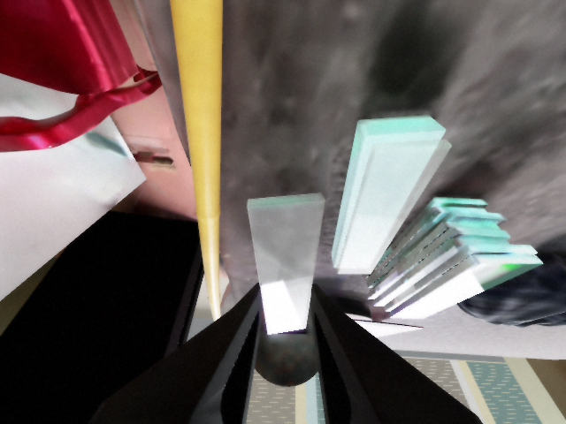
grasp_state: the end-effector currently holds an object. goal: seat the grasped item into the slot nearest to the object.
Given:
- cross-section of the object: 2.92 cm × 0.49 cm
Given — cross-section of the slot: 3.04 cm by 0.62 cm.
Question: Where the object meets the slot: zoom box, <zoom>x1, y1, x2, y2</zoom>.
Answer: <zoom>220, 220, 350, 350</zoom>
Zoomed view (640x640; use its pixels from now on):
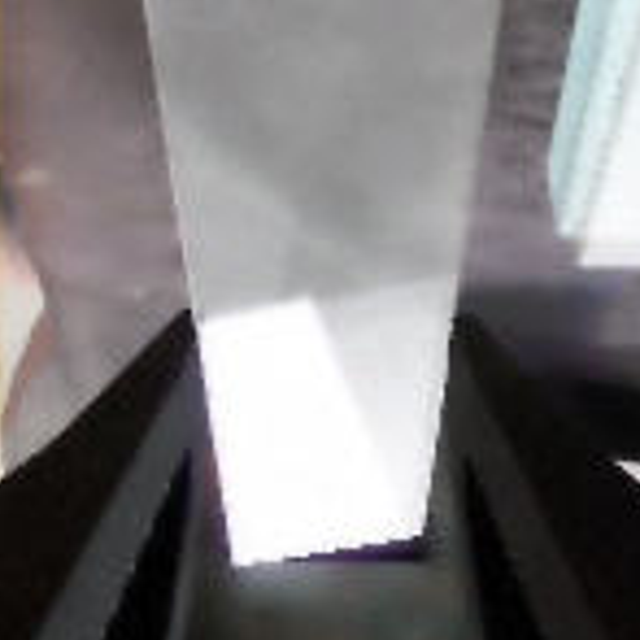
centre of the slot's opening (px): [327, 535]
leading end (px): [326, 533]
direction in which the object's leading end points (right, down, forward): [0.01, 0.80, 0.60]
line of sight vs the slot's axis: 10.3°
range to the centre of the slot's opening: 17.0 cm
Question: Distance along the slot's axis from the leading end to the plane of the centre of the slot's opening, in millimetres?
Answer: Can't tell exactly from nearly end-on: about 0 to 12 mm. A look from the side would help.
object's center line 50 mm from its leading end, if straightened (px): [291, 448]
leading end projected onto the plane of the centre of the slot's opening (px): [328, 538]
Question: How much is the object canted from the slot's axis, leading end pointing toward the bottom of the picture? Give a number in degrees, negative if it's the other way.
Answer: +11.0
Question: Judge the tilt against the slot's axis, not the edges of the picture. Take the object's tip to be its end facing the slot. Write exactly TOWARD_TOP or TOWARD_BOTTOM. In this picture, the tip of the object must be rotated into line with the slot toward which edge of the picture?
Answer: TOWARD_TOP
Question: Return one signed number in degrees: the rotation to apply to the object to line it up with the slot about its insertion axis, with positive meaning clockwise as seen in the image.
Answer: 10.1
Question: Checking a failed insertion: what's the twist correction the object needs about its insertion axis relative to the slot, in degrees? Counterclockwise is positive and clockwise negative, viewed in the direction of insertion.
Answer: -10.1°
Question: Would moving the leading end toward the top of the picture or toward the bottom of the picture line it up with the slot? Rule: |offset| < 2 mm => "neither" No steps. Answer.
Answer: neither
